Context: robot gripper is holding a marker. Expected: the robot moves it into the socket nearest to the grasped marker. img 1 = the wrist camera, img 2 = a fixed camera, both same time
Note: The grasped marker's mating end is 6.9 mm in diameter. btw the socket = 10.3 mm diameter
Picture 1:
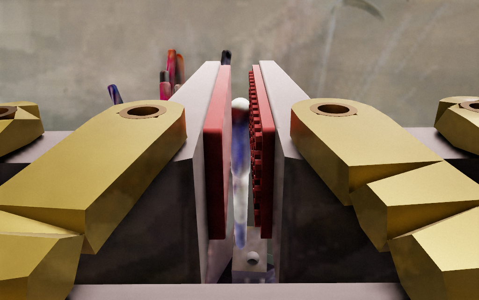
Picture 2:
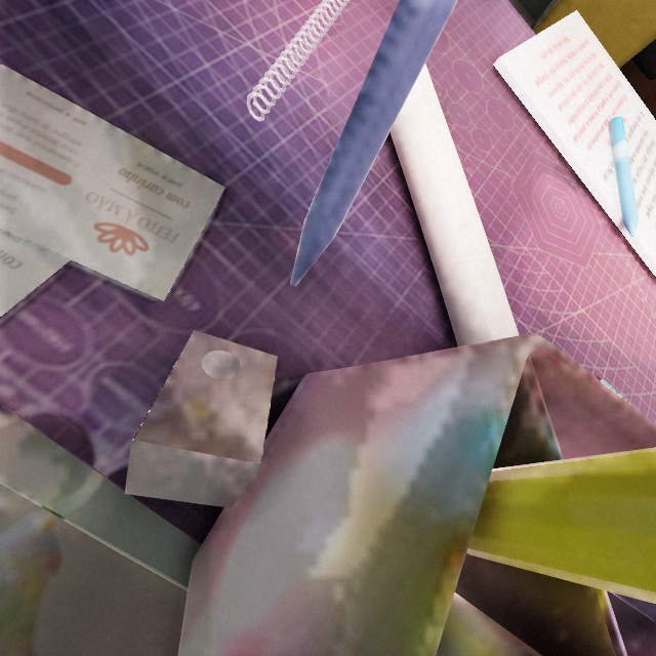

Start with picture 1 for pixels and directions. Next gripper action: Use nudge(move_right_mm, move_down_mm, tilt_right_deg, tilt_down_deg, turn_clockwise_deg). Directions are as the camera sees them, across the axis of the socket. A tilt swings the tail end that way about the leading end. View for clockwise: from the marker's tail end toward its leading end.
nudge(8.6, -1.8, 0, 1, 0)
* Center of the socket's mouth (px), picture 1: x=252, y=258
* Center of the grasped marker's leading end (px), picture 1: x=240, y=249
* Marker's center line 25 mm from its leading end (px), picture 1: x=240, y=236
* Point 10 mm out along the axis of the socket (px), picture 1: x=252, y=254
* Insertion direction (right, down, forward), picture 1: [0.01, 0.52, 0.85]
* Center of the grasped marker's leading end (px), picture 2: x=293, y=284
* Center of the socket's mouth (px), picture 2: x=221, y=364
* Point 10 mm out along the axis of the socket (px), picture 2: x=231, y=339
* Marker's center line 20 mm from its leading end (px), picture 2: x=332, y=202
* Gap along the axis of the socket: 3.1 cm
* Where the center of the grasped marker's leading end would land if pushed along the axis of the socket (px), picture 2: x=253, y=367
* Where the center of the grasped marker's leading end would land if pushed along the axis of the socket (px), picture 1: x=241, y=260

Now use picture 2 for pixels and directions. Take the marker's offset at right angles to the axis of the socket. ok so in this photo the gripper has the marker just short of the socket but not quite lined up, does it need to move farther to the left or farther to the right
farther to the left

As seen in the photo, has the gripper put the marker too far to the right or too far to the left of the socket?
It has put it too far to the right.
